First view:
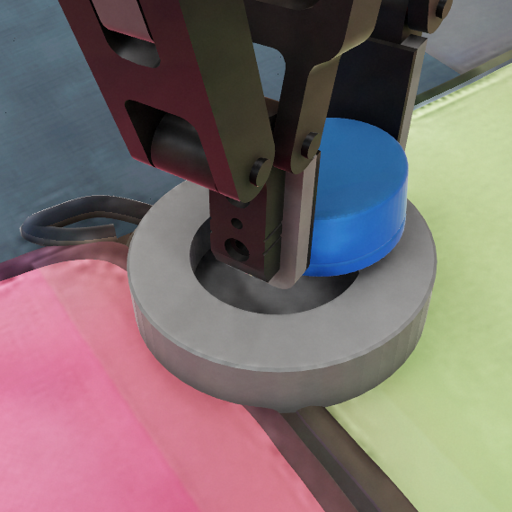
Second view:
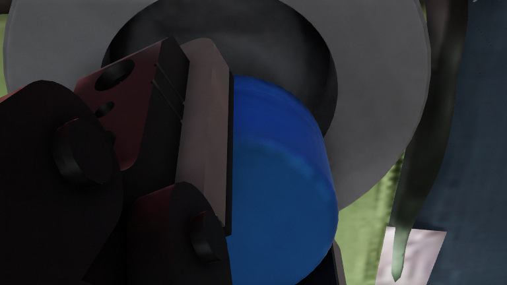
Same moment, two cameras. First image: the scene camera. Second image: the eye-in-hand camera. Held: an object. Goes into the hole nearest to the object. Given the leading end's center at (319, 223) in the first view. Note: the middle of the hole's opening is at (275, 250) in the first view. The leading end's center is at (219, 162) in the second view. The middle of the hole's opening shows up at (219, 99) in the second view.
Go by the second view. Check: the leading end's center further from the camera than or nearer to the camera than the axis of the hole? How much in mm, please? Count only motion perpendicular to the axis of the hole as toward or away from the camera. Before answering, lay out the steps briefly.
The second view: leading end at (219, 162), hole at (219, 99)
The first view: leading end at (319, 223), hole at (275, 250)
Let g be the gap along the axis, d the offset away from the second view's camera, and s the offset to the right in the second view
s ≈ 0.4 mm
In the second view it looks 12.1 mm out along the axis: 0.55 g + 0.84 d = 12.1
In the first view it looks 10.9 mm across the axis (right is positive): 0.87 d - 0.48 s = 10.9
Solving: g = 2.5 mm, d = 12.7 mm
=> Further, 12.7 mm

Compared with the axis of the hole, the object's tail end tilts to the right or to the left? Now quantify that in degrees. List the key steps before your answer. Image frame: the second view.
Leading end at (219, 162)
10 mm back along its center line: (221, 197)
If it were straight, that would be at (218, 198)
The difference has a component of 3.0 px to the right
At about 5.63 px/mm, that's 3.0 / 5.63 = 0.5 mm
Its tail end leans asin(0.5 / 10) = 3° that way, so its leading end points to the left
=> Right, 3°

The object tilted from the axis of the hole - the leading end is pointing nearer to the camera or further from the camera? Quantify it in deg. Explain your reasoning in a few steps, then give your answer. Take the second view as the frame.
If it were straight, the object would be seen about 39° from end-on
It's seen about 39° from end-on
Its tail end leans 39 - 39 = 0°
=> 0°

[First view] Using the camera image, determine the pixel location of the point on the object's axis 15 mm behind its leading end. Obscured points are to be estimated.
(319, 176)

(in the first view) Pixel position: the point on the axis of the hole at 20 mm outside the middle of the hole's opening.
(275, 190)

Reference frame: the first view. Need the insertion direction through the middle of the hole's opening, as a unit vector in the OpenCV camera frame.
[0.19, 0.63, 0.75]

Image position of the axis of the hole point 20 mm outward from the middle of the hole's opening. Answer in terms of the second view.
(217, 169)

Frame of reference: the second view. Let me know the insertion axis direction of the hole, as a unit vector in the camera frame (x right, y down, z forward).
[-0.02, -0.61, 0.79]

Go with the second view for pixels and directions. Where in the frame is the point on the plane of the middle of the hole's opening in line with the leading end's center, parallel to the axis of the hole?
(220, 153)

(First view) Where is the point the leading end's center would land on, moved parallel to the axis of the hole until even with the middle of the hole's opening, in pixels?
(318, 231)

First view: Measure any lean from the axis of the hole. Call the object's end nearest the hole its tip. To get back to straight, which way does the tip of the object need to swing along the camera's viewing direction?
Away from the camera

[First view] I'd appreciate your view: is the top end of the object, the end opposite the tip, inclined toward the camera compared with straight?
No
